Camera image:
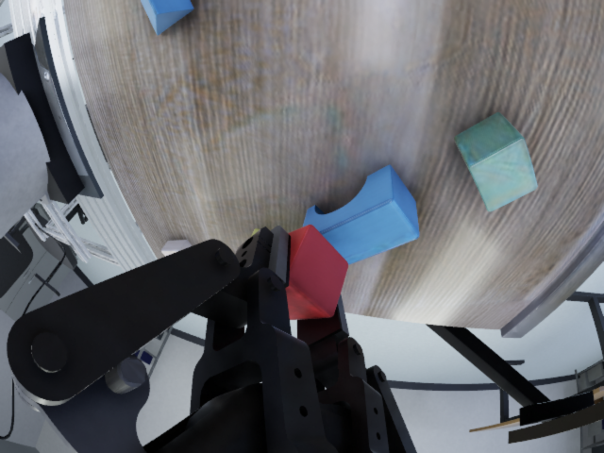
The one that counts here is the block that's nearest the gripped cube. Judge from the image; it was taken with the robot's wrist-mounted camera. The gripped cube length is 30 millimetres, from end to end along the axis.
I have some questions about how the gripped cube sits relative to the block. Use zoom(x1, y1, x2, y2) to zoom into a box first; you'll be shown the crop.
zoom(190, 90, 500, 400)
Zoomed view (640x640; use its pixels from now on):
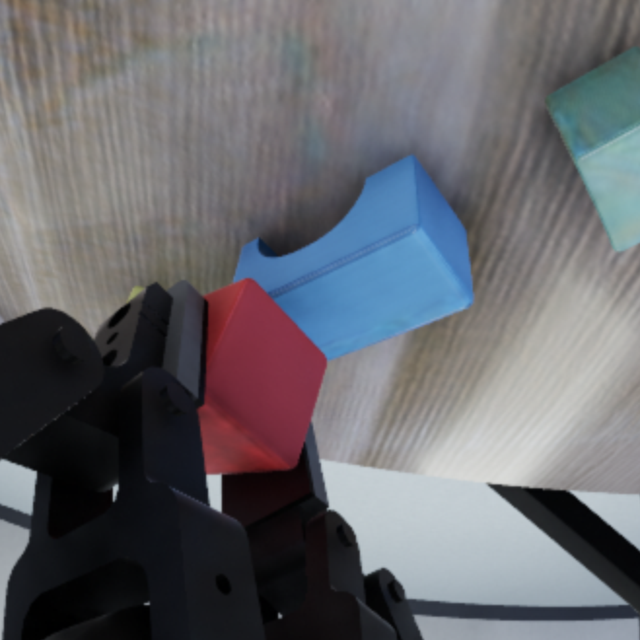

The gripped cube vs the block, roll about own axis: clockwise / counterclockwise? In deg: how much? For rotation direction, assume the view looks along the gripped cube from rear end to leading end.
0°

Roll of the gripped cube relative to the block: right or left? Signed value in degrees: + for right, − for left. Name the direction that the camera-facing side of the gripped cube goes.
0

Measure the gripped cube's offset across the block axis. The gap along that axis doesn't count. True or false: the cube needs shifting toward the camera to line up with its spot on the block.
False

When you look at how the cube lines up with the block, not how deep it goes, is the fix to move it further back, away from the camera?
Yes

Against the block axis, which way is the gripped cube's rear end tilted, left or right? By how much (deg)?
left, 7°

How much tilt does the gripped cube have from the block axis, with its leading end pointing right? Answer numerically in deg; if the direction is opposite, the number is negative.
7
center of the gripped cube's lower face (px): [245, 332]
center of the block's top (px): [343, 314]
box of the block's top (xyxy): [220, 224, 476, 377]
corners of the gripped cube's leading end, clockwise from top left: [165, 308], [249, 270], [330, 357], [242, 380]
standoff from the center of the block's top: 14.2 mm
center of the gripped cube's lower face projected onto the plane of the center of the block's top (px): [257, 290]
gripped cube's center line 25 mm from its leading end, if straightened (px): [220, 422]
